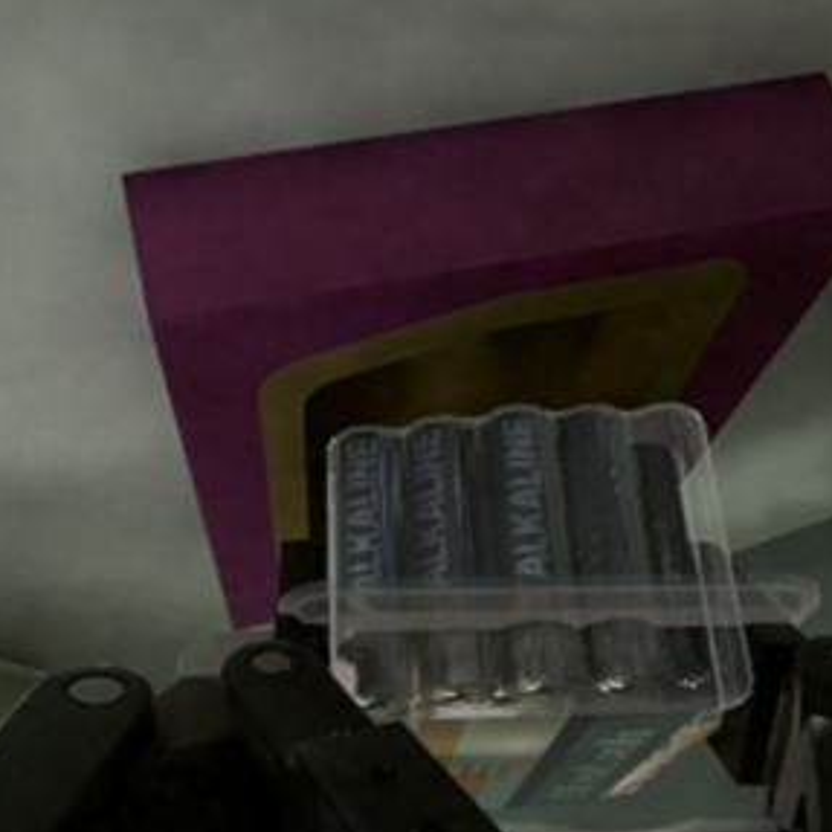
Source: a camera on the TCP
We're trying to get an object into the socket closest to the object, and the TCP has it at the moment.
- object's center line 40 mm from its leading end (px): [510, 739]
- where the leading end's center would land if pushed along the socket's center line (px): [472, 445]

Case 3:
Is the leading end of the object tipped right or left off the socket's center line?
right

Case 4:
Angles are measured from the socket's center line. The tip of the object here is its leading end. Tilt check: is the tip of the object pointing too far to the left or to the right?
right
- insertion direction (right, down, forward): [-0.24, -0.91, 0.34]

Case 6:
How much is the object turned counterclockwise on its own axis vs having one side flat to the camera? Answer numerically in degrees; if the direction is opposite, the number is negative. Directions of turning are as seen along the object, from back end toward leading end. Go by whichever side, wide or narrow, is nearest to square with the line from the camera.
-9
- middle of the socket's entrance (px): [473, 447]
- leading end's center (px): [491, 508]
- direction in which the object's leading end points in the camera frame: [-0.03, -0.91, 0.41]

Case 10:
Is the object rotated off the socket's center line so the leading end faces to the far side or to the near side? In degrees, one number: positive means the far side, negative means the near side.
6
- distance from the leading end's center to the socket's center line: 0.9 mm
